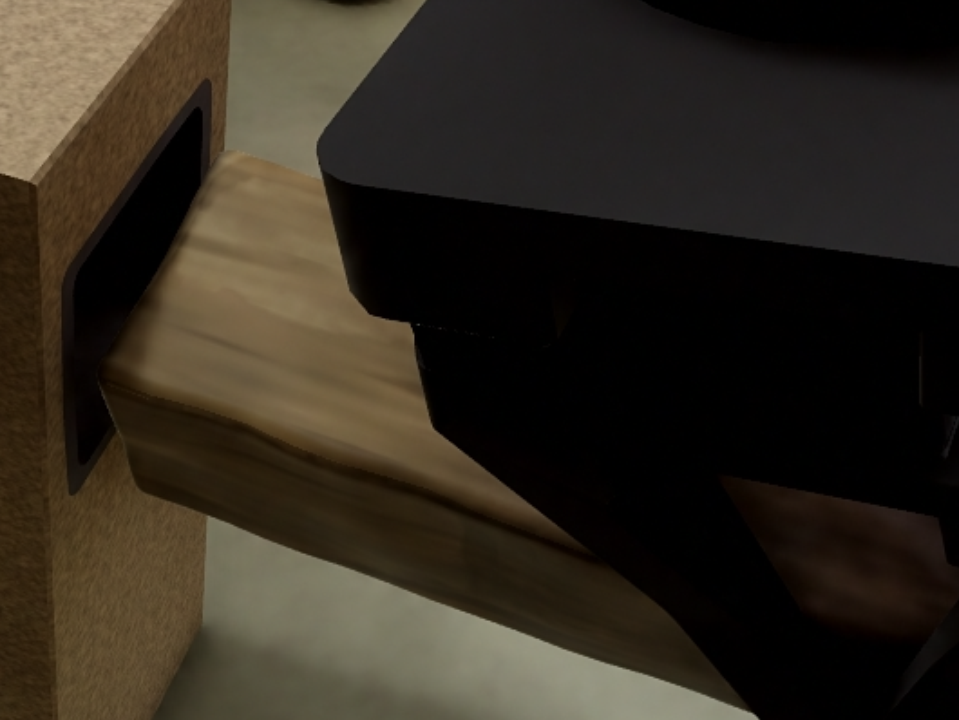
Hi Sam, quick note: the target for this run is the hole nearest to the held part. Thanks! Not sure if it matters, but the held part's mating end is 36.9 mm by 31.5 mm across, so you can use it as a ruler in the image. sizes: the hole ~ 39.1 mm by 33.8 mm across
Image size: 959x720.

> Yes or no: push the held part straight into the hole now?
No. Swing the held part's back end 2° up in the image and 4° away from the camera, pivoting on its leading end. Turn it 18° clockwise, as seen from its back end. Move the held part 3 mm up in the image and 3 mm away from the camera. Then slide it straight in.
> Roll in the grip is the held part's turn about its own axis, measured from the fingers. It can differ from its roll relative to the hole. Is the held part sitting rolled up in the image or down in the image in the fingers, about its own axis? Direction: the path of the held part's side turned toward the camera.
down
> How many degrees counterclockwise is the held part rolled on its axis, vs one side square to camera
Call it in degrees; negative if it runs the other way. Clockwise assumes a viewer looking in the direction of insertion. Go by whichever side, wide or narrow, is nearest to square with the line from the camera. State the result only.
-27
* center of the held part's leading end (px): (173, 319)
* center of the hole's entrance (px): (140, 284)
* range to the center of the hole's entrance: 23.8 cm
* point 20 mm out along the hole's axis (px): (288, 328)
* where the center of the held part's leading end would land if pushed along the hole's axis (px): (126, 305)
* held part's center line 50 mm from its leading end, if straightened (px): (558, 434)
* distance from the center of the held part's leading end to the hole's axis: 4 mm
